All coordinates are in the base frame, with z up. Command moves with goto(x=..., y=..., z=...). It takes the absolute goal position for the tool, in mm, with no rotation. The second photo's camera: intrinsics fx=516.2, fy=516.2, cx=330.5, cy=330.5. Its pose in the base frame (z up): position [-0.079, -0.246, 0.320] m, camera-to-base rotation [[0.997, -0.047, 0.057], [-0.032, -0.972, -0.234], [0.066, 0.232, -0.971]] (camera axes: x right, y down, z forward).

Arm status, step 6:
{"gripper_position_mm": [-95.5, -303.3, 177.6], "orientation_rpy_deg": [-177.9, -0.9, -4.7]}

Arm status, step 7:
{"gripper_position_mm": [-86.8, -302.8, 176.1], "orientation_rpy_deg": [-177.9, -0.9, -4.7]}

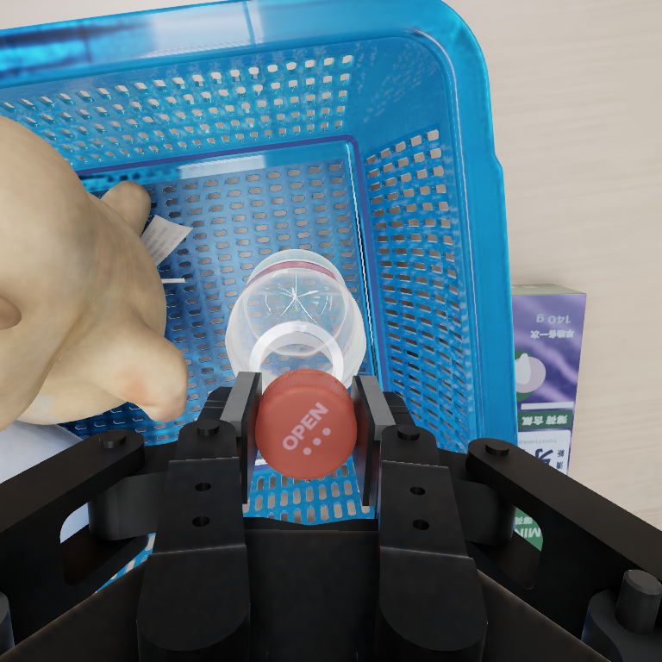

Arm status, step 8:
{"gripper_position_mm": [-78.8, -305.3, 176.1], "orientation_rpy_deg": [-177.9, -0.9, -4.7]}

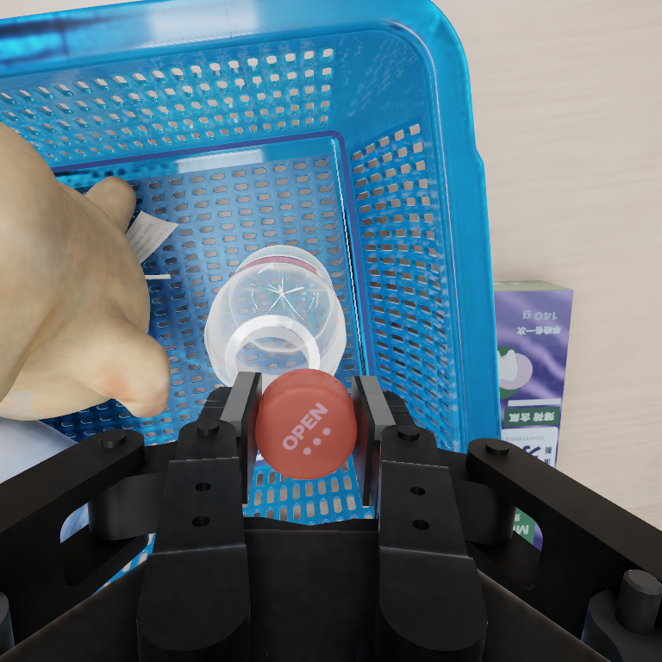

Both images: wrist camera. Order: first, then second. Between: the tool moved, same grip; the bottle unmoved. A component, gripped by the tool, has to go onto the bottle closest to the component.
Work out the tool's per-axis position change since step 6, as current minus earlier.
[16.7, -2.0, -1.5]
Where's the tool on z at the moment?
176.1
